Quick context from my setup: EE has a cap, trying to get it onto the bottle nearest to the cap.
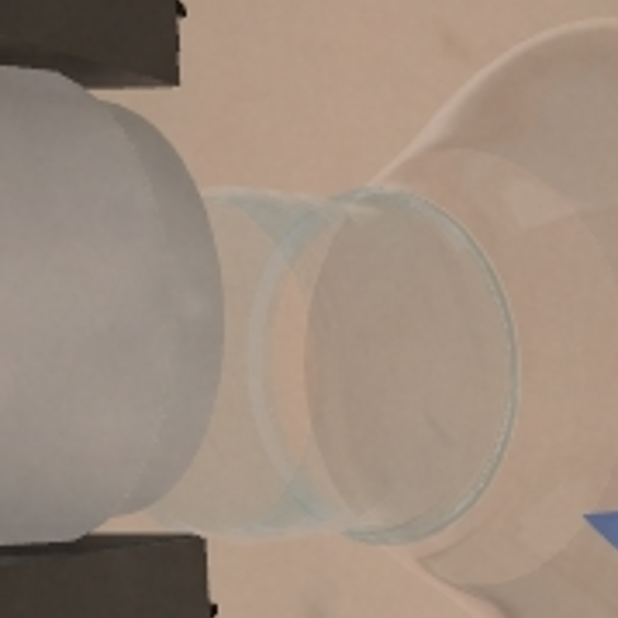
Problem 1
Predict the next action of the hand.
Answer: Swing the cap's tail end 8 degrees toward the viewer, pivoting on its leading end. Move the cap 3.9 mm toward the bottom of the picture. Then slide it straight on.
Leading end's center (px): (106, 311)
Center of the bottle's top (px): (217, 367)
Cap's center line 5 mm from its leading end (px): (37, 308)
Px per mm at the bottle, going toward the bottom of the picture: 13.4
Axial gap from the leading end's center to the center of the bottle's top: 9.4 mm
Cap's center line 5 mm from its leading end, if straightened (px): (43, 309)
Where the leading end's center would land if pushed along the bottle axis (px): (215, 314)
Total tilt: 8 degrees
